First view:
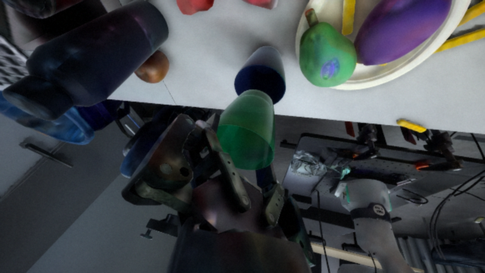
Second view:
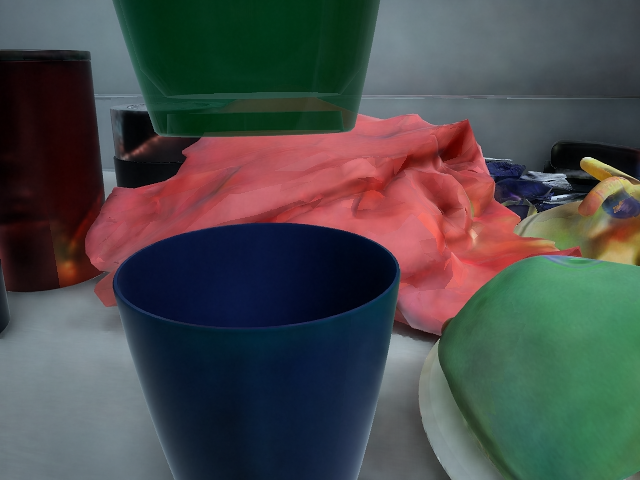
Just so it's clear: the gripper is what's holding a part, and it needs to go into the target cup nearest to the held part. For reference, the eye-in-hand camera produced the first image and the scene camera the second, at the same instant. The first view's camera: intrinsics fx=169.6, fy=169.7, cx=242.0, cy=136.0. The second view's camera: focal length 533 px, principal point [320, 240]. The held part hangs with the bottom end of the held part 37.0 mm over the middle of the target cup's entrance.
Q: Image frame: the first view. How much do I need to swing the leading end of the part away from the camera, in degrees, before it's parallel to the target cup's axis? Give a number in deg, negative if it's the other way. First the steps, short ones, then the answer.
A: Leading end at [255, 104]
50 mm back along its center line: [246, 130]
If it were straight, that would be at [247, 132]
The difference has a component of 1.8 px closer to the camera
At about 0.49 px/mm, that's 1.8 / 0.49 = 3.7 mm
Its back end leans asin(3.7 / 50) = 4° that way, so its leading end points farther from the camera
Answer: -4

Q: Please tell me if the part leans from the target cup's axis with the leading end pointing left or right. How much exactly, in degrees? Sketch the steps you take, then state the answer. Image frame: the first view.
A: Leading end at [255, 104]
50 mm back along its center line: [246, 130]
If it were straight, that would be at [247, 132]
The difference has a component of 1.9 px left
At about 0.82 px/mm, that's 1.9 / 0.82 = 2.3 mm
Its back end leans asin(2.3 / 50) = 3° that way, so its leading end points right
Answer: right, 3°
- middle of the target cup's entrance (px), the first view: [259, 88]
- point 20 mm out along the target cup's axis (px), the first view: [256, 96]
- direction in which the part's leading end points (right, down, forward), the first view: [0.26, -0.73, 0.63]
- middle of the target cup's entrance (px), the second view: [261, 265]
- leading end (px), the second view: [257, 133]
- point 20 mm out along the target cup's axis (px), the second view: [257, 196]
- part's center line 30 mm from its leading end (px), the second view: [251, 9]
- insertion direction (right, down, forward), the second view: [0.01, 0.95, 0.31]
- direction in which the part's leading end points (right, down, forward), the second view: [0.02, 0.97, 0.23]
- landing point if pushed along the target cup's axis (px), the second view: [263, 265]
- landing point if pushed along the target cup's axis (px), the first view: [259, 88]

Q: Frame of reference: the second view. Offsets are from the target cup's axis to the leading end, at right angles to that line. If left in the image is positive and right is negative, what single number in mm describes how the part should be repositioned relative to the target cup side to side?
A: +0.7 mm

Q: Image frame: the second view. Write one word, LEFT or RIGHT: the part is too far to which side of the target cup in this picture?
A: RIGHT

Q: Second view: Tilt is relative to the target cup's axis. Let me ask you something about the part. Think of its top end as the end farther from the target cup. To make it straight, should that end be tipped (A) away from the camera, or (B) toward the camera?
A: B
